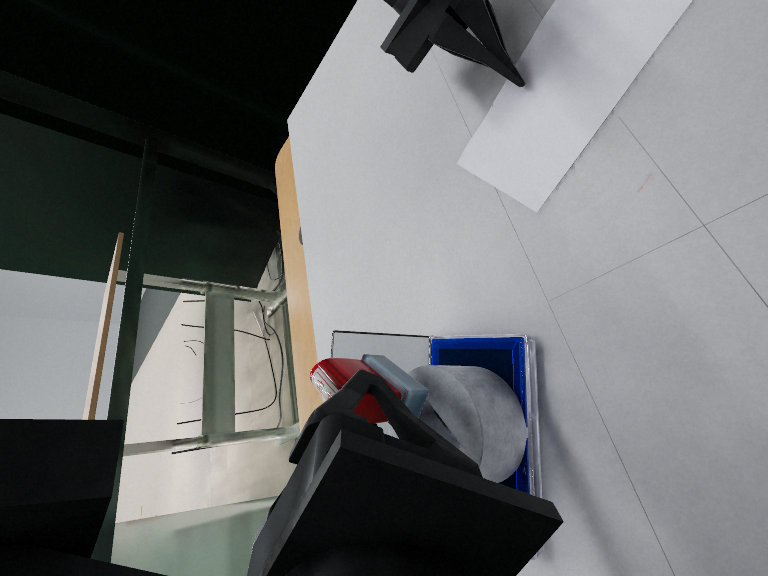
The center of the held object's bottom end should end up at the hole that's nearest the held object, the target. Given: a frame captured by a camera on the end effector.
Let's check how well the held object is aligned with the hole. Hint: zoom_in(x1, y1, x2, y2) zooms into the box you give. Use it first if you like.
zoom_in(300, 250, 530, 480)
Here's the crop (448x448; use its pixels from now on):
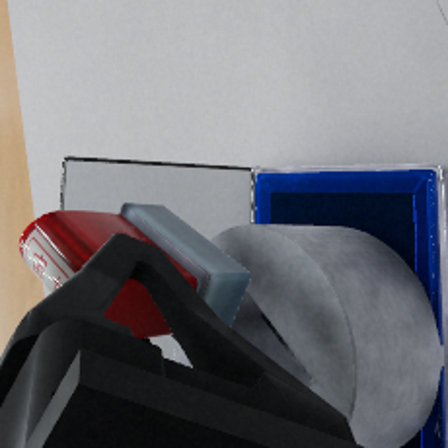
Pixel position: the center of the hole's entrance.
(252, 348)
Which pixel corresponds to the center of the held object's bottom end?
(191, 269)
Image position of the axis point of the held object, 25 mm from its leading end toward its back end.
(132, 270)
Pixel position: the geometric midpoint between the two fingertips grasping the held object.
(123, 275)
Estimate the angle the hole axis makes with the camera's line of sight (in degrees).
43
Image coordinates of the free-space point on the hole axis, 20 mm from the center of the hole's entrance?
(208, 354)
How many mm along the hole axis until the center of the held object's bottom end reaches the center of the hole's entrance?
24.8 mm
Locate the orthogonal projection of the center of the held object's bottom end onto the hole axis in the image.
(197, 356)
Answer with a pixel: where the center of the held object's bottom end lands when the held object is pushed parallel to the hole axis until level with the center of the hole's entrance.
(244, 267)
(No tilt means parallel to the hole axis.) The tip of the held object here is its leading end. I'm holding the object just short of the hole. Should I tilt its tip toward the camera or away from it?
Toward the camera.
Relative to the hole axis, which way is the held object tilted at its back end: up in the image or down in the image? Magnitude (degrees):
0°
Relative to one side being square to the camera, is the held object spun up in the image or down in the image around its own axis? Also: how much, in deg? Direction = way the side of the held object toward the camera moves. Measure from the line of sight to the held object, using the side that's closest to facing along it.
31° down
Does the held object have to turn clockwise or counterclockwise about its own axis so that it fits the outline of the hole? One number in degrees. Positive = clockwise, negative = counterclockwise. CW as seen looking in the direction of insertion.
+14
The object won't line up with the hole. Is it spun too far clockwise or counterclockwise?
It's spun 14° too far counterclockwise.
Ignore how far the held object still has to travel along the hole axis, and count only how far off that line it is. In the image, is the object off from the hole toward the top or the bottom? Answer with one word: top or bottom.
top
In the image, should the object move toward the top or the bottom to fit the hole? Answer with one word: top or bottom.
bottom
